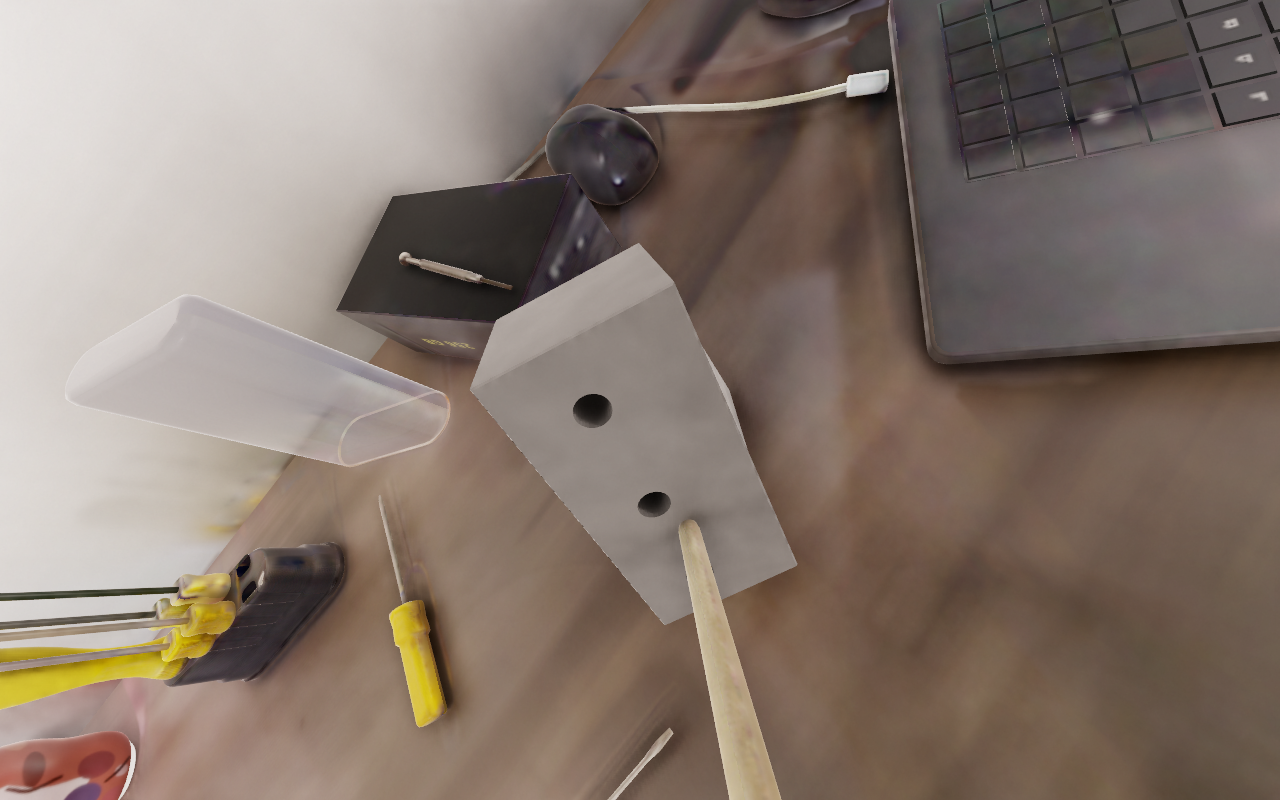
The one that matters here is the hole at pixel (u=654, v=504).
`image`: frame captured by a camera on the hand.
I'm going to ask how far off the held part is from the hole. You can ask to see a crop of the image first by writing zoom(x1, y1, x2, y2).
zoom(590, 450, 750, 610)
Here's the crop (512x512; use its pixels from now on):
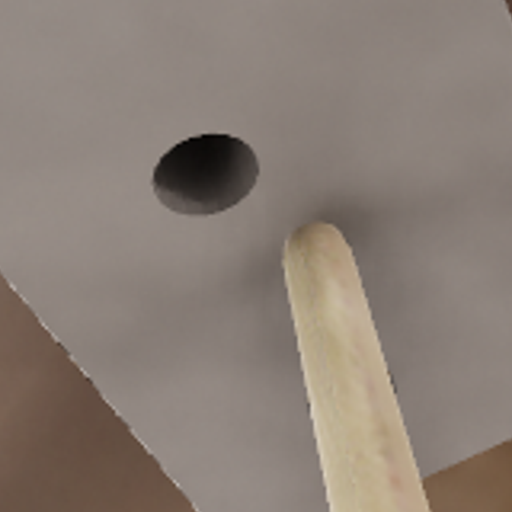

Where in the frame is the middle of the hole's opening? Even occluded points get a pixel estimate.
(206, 175)

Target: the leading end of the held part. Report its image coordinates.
(311, 236)

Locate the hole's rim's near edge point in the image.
(192, 136)

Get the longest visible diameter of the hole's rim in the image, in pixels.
108 px

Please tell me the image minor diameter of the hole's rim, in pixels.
79 px

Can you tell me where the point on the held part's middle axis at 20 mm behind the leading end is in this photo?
(365, 455)

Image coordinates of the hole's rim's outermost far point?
(218, 212)

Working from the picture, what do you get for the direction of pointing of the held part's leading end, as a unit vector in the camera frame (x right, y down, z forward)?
[-0.09, -0.50, 0.86]

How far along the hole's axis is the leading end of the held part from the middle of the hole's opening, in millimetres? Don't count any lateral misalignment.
0.5 mm

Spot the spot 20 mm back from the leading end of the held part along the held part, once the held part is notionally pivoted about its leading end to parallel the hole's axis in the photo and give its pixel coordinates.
(386, 451)

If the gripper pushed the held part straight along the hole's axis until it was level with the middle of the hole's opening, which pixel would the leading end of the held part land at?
(310, 231)

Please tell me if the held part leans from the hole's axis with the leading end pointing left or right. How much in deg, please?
Right, 4°

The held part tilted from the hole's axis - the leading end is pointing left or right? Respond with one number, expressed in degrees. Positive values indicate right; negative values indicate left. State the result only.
4

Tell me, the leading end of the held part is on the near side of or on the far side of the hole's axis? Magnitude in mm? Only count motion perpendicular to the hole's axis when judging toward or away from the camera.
Far side, 9.3 mm
